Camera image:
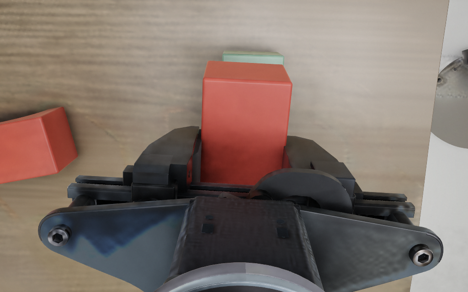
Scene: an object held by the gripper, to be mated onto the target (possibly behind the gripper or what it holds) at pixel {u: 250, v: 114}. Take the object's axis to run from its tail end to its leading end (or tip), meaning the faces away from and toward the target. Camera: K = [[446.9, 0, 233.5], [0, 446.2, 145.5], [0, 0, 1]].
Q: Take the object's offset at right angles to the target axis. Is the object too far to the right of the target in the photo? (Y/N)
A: N
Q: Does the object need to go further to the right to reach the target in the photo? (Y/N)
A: Y
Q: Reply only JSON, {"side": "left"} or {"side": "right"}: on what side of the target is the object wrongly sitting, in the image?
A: {"side": "left"}
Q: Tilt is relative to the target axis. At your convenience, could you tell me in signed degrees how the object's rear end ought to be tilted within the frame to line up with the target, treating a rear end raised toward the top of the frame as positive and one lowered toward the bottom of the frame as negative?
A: +7.2°
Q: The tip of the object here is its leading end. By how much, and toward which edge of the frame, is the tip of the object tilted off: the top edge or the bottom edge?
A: 7.2° toward the top edge
